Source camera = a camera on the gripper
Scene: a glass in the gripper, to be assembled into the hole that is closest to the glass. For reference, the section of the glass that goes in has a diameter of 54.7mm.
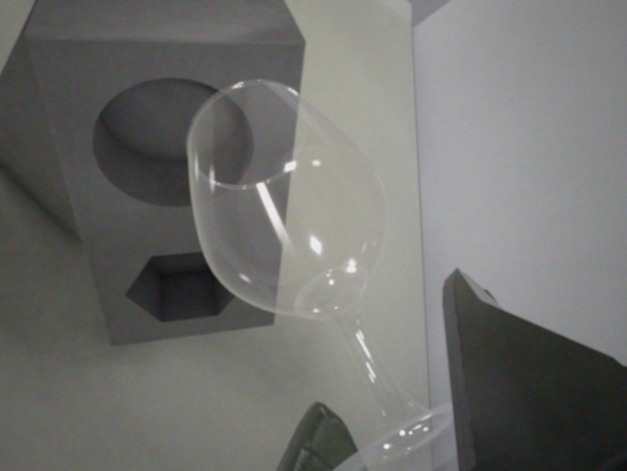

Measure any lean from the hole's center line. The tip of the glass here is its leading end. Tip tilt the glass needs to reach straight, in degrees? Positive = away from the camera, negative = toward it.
+2.9°
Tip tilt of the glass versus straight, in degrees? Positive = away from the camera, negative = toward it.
-2.9°
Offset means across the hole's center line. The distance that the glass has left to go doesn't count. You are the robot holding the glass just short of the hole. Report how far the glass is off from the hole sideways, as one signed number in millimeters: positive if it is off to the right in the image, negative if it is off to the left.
+26.3 mm
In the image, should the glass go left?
Yes
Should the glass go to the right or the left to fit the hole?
It should go to the left.
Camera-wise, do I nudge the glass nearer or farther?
farther
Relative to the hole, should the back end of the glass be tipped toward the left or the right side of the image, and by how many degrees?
Toward the left side, 9.1 degrees
